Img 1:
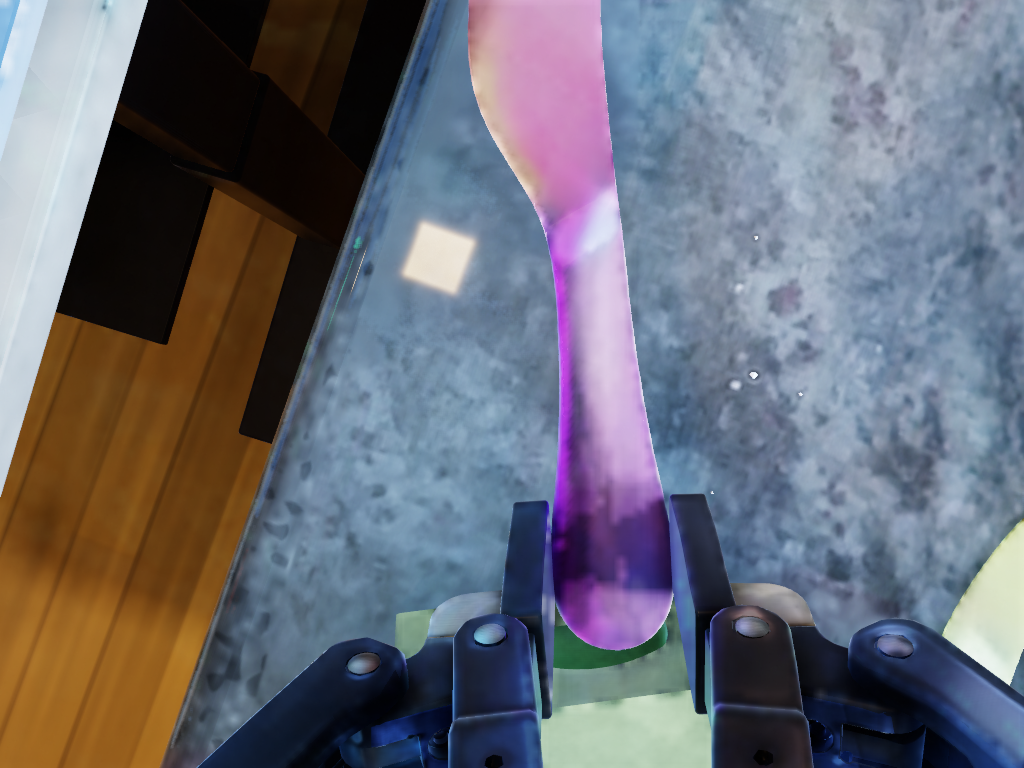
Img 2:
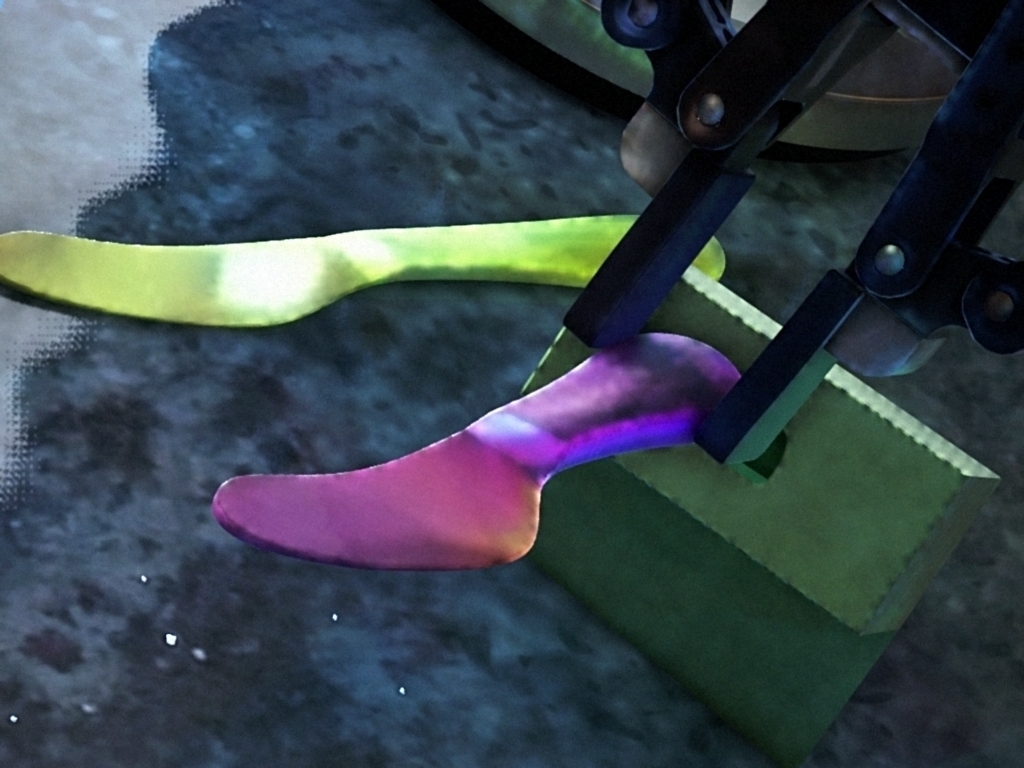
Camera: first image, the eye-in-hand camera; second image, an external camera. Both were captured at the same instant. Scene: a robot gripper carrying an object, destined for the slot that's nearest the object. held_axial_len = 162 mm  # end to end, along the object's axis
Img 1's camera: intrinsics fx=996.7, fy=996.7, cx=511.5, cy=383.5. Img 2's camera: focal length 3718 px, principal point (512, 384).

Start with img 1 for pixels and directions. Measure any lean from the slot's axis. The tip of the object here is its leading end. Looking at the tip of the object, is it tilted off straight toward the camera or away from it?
Toward
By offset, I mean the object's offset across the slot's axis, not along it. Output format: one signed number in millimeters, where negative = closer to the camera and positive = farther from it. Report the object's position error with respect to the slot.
-5
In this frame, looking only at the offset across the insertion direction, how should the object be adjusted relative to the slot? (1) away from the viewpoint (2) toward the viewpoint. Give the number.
1
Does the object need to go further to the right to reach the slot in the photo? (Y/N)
N
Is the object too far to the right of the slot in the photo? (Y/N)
Y
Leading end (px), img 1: (620, 642)
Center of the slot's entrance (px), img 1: (598, 643)
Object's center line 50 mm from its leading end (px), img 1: (599, 403)
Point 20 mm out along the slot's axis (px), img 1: (590, 568)
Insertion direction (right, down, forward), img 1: [0.11, 0.86, 0.49]
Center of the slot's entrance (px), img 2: (713, 409)
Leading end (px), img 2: (706, 368)
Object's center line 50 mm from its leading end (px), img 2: (594, 414)
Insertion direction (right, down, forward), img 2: [0.26, 0.04, 0.96]
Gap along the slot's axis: 5 mm
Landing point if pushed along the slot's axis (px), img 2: (712, 369)
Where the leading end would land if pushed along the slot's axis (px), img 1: (622, 660)
